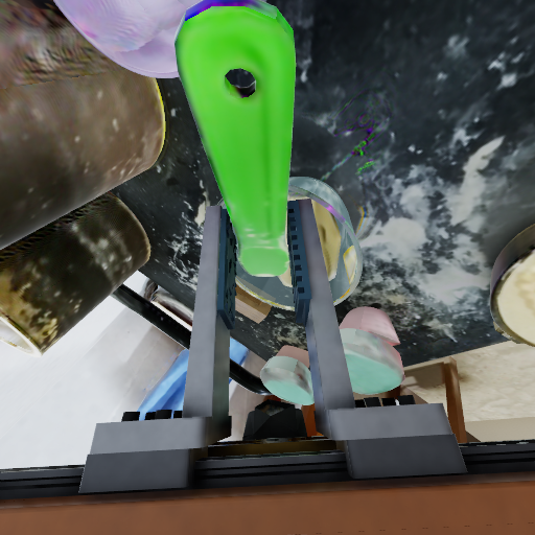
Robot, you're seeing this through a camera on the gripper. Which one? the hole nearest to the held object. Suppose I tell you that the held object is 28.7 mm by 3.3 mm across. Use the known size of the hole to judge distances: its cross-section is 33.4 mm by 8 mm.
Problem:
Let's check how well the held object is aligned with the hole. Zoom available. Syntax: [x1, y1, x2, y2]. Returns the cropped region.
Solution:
[210, 190, 350, 330]
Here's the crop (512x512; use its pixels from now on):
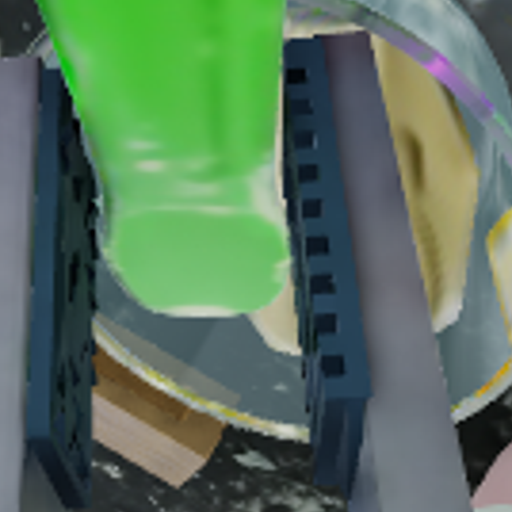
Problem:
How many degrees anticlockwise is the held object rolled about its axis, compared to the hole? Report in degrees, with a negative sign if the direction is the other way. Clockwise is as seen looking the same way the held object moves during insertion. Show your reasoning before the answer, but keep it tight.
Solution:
Across its leading end, its midline runs from (172, 309) to (239, 308)
Matched to the hole, that would run from (176, 293) to (234, 325)
So it's rolled about 30° anticlockwise
Final answer: 30
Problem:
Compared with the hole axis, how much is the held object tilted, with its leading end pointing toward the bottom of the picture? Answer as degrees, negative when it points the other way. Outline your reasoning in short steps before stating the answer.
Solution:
Leading end at (205, 309)
50 mm back along its center line: (192, 220)
If it were straight, that would be at (255, 209)
The difference has a component of 12.3 px toward the bottom of the picture
At about 6.74 px/mm, that's 12.3 / 6.74 = 1.8 mm
Its back end leans asin(1.8 / 50) = 2° that way, so its leading end points toward the top of the picture
Final answer: -2
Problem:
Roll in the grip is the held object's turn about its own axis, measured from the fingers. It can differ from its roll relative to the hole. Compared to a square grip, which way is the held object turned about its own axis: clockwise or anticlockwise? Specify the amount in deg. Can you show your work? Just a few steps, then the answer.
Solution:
Across its leading end, its midline runs from (172, 309) to (239, 308)
Square in the fingers, that would run from (172, 311) to (239, 306)
So it's rolled about 3° clockwise
Final answer: Clockwise, 3°
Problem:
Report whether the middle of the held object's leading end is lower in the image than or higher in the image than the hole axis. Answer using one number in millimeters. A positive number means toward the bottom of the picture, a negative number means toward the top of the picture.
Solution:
-1.3
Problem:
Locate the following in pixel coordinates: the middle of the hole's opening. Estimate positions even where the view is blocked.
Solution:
(130, 372)
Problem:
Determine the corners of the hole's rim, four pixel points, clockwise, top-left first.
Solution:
(78, 321), (200, 393), (183, 423), (60, 350)
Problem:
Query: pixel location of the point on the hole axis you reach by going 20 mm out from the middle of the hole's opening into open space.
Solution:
(136, 352)
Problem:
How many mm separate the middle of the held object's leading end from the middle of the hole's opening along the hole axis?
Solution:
Unclear from nearly end-on: probably 44 to 68 mm. A look from the side would settle it.
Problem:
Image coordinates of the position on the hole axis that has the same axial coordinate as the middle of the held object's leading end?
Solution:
(148, 313)
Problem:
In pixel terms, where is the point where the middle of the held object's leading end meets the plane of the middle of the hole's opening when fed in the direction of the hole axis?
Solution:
(176, 368)
